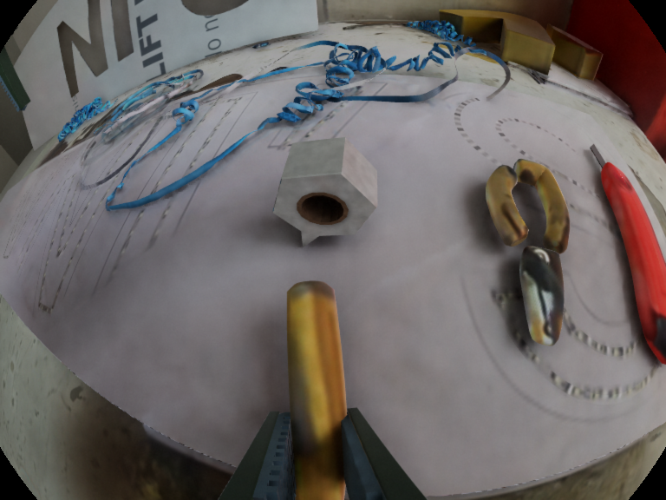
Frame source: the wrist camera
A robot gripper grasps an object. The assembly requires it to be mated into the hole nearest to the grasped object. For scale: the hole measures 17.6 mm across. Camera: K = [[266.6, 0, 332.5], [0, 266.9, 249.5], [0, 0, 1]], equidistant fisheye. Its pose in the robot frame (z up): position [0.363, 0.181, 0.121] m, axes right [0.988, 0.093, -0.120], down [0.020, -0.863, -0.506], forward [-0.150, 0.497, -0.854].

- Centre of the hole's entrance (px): (322, 209)
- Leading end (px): (311, 284)
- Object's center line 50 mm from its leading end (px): (315, 432)
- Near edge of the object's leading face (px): (312, 279)
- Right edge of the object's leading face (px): (331, 284)
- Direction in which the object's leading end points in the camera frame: [-0.03, -0.94, 0.35]
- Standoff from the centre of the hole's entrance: 33.5 mm
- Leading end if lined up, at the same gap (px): (311, 286)
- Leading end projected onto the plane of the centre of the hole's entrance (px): (322, 205)

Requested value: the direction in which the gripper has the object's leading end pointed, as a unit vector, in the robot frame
[-0.10, 0.98, 0.18]

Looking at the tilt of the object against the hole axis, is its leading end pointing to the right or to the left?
Left

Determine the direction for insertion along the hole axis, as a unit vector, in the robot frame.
[0.00, 1.00, 0.00]

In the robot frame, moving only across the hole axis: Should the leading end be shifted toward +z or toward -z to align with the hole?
-z

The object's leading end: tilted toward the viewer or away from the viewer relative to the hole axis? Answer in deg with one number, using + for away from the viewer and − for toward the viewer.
-8.8

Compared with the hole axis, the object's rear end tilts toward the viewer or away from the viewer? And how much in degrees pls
Away, 8.8°
